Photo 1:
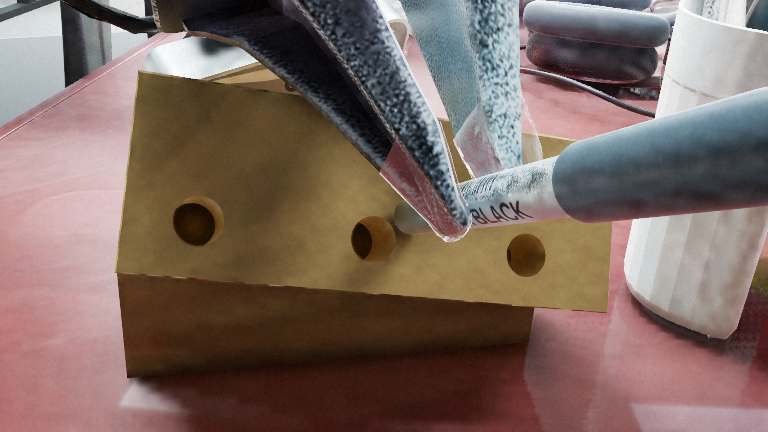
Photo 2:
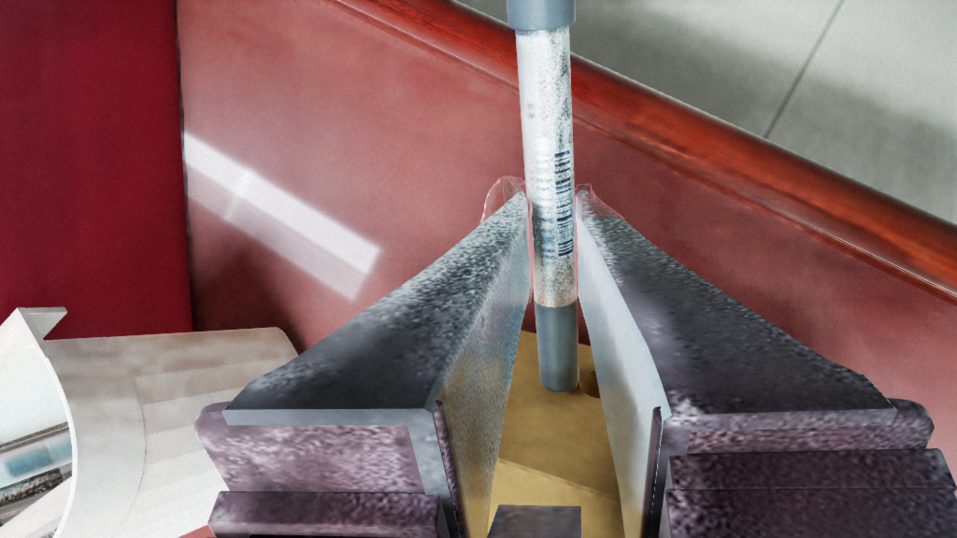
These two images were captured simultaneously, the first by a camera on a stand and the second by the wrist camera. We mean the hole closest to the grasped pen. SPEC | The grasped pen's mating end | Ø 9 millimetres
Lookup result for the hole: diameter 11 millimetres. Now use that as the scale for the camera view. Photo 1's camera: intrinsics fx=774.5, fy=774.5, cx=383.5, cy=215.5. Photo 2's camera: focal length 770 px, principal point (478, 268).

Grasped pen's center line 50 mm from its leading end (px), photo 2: (549, 172)
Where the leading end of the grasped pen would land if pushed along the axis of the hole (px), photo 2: (560, 390)
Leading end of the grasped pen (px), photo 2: (559, 382)
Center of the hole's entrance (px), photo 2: (604, 383)
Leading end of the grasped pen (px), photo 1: (410, 216)
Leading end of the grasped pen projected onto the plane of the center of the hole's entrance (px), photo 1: (406, 217)
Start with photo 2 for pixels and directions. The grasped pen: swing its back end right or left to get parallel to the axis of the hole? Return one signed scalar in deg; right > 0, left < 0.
-1.3
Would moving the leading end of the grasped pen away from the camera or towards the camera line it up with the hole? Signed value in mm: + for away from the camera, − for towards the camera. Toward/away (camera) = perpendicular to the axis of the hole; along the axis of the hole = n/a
1.9
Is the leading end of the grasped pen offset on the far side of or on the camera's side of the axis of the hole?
Camera's side
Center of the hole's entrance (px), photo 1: (373, 239)
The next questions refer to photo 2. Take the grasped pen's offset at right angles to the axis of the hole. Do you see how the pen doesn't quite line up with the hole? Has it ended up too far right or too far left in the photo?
It's ended up too far left.
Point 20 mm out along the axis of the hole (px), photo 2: (600, 307)
